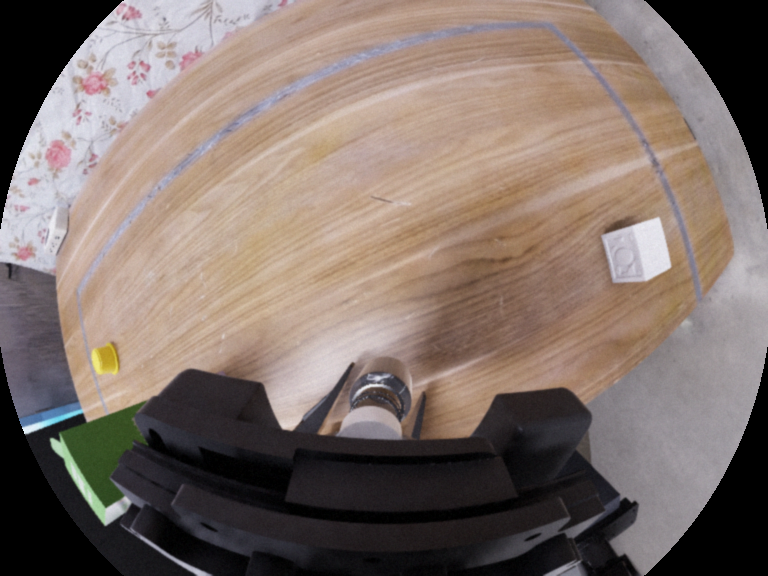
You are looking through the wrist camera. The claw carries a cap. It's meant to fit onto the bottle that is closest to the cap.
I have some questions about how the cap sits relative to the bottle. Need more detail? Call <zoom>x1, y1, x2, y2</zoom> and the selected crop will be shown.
<zoom>320, 380, 430, 490</zoom>
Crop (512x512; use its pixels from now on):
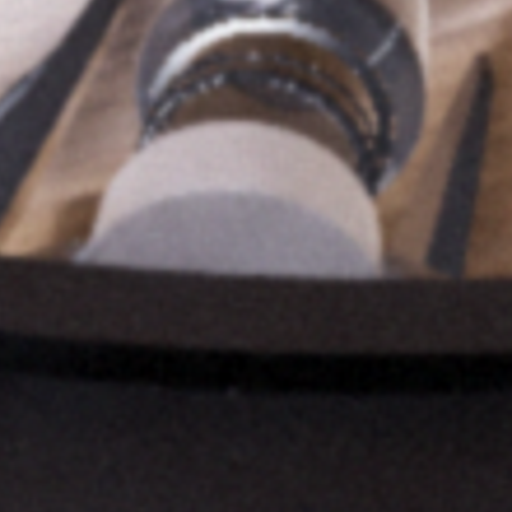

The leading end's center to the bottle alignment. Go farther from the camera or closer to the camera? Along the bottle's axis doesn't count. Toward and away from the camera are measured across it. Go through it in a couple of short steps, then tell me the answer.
Leading end at x=237, y=243, bottle at x=253, y=180
Gap along the axis ≈ 7.4 mm
Pushed straight on, it lands at x=245, y=217
Its miss has a component of 37.1 px farther from the camera
Scale that way ≈ 6.17 px/mm
Offset = 37.1 / 6.17 = 6.0 mm
So: closer

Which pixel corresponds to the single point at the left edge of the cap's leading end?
x=100, y=207

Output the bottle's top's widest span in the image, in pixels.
244 px

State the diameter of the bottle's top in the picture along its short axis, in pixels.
206 px

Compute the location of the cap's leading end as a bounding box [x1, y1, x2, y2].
[98, 120, 379, 352]

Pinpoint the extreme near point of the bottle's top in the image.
x=284, y=76

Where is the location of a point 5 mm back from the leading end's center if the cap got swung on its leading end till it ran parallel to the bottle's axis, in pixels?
x=232, y=261
